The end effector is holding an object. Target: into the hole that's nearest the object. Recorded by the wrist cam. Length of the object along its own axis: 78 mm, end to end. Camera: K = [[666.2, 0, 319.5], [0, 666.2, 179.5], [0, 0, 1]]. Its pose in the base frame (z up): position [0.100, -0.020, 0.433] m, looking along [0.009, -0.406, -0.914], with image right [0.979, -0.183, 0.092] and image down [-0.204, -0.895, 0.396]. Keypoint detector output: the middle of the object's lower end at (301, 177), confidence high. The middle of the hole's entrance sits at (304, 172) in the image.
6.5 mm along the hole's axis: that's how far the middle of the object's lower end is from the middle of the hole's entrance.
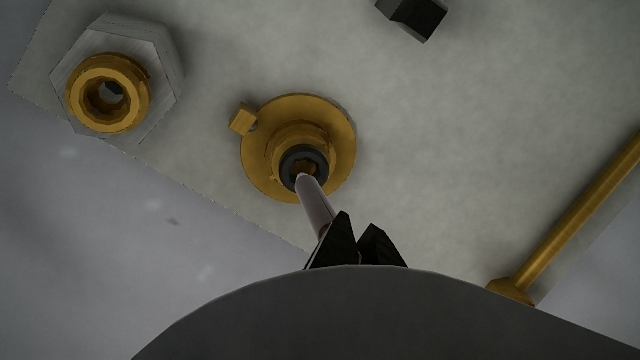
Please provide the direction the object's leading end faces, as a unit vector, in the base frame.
[-0.10, -0.12, -0.99]

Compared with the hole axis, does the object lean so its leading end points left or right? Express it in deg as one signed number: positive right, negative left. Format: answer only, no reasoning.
-5

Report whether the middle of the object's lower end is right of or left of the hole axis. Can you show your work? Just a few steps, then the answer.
Leading end at (301, 177), hole at (304, 172)
Gap along the axis ≈ 6.5 mm
Pushed straight in, it lands at (300, 170)
Its miss has a component of 3.2 px left
Scale that way ≈ 2.85 px/mm
Offset = 3.2 / 2.85 = 1.1 mm
So: left

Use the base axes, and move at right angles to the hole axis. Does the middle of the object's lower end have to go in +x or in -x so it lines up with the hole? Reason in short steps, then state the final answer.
Move right ≈ 1.1 mm, along [1.00, -0.04, 0.00]
Move away from the camera ≈ 1.1 mm, along [-0.04, -1.00, 0.00]
x: 1.1 × 1.0 + 1.1 × -0.04 = 1.1 mm
So: +x

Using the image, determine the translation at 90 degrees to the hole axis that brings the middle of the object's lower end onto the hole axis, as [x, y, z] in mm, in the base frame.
[1.1, -1.1, 0.0]

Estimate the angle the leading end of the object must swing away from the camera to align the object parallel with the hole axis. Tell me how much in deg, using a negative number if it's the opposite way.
-7

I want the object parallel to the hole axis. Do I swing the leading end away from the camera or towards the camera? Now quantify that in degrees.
towards, 7 deg

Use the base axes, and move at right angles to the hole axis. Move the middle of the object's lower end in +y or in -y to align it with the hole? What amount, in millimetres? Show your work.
Move right ≈ 1.1 mm, along [1.00, -0.04, 0.00]
Move away from the camera ≈ 1.1 mm, along [-0.04, -1.00, 0.00]
y: 1.1 × -0.04 + 1.1 × -1.0 = -1.1 mm
So: -y, 1.1 mm

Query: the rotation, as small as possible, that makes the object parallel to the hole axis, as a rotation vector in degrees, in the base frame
[7, -6, 0]

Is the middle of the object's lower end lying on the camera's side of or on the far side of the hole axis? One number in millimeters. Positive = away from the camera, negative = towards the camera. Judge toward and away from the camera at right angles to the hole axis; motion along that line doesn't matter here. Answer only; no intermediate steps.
-1.1
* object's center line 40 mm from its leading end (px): (321, 214)
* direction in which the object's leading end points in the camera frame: [-0.16, -0.27, 0.95]
